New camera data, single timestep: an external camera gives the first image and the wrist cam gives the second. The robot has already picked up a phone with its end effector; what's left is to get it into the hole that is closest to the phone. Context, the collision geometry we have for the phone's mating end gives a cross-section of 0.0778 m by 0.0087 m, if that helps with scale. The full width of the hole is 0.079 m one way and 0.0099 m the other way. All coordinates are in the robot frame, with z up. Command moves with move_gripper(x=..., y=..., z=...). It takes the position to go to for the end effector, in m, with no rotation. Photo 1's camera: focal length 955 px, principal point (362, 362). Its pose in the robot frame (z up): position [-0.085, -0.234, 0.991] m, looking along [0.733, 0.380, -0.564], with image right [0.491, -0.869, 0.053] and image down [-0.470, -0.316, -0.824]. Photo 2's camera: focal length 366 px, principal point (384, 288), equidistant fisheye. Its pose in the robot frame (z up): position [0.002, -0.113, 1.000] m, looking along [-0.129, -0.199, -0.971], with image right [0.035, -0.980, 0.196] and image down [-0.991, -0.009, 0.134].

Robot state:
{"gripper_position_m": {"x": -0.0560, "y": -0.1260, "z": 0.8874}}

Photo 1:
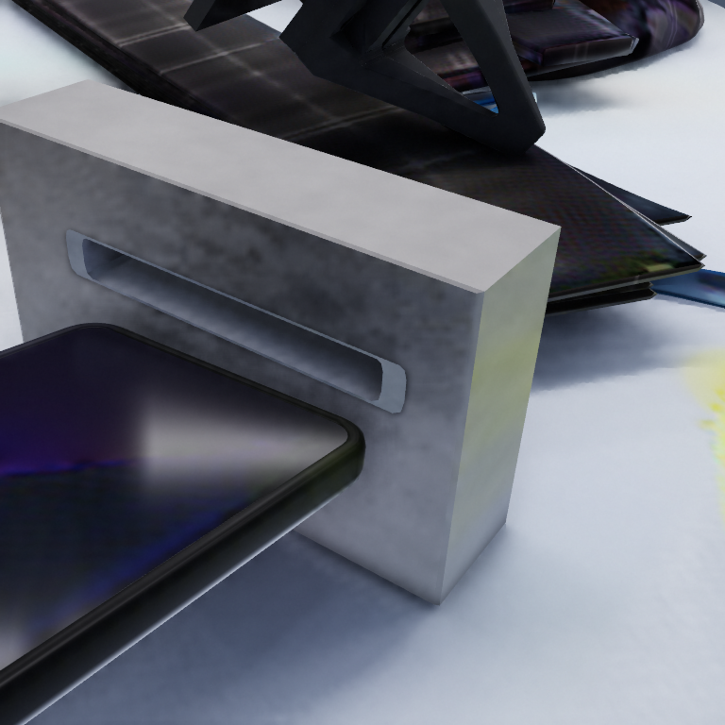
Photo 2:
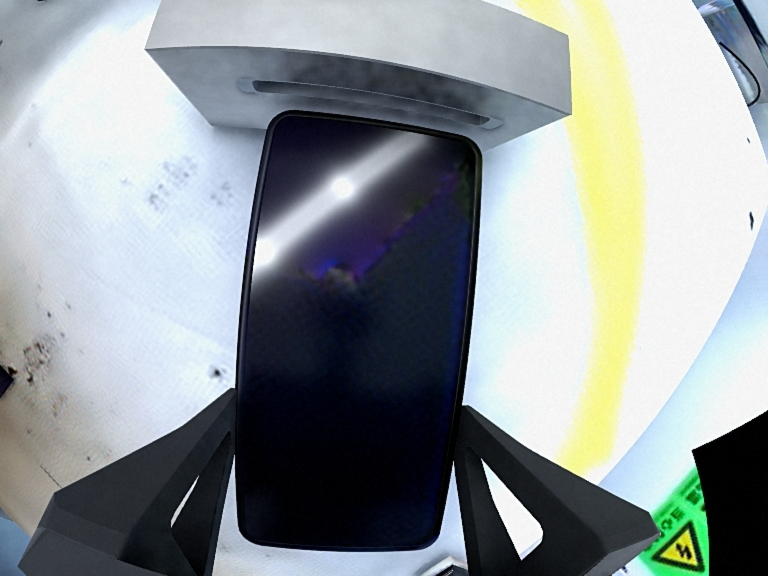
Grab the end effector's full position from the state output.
{"x": -0.0560, "y": -0.1260, "z": 0.8874}
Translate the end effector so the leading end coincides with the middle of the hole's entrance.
move_gripper(x=-0.0522, y=-0.1217, z=0.9011)
